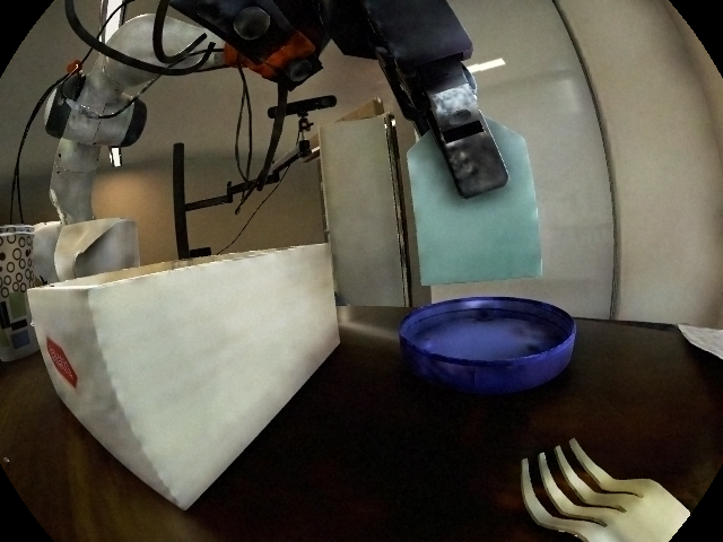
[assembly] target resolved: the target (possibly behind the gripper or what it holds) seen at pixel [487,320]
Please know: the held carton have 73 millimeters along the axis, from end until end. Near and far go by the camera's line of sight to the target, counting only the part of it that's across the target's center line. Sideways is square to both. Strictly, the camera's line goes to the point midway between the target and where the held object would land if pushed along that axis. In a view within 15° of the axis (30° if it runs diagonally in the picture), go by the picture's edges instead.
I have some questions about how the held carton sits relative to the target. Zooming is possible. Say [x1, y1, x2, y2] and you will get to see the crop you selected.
[250, 120, 650, 520]
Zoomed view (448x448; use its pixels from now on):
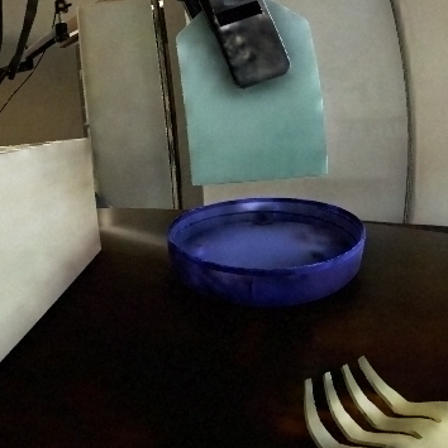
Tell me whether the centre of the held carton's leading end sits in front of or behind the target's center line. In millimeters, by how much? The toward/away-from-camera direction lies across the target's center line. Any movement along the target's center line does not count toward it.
In front, 8.2 mm
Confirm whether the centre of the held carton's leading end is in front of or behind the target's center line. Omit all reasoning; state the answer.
In front
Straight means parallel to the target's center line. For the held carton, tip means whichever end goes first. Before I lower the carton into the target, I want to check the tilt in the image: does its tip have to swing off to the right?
No
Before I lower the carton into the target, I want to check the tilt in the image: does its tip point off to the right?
Yes
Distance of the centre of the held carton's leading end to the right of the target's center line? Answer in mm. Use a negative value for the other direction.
-4.1
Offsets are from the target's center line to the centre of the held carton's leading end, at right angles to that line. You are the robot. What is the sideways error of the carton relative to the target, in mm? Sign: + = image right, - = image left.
-4.1 mm
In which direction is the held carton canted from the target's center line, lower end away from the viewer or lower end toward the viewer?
Toward
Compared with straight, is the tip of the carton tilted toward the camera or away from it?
The tip is tilted 3° toward the camera.
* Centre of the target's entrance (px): (266, 224)
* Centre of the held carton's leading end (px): (258, 173)
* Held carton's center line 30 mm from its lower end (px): (251, 102)
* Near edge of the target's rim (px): (266, 269)
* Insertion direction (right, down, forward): [0.09, 0.99, 0.14]
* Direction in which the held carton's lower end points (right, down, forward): [0.11, 0.99, 0.07]
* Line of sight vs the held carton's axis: 83°
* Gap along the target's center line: 25.7 mm
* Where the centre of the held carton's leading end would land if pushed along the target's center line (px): (258, 230)
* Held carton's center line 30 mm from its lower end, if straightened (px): (254, 102)
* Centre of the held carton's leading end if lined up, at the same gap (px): (267, 169)
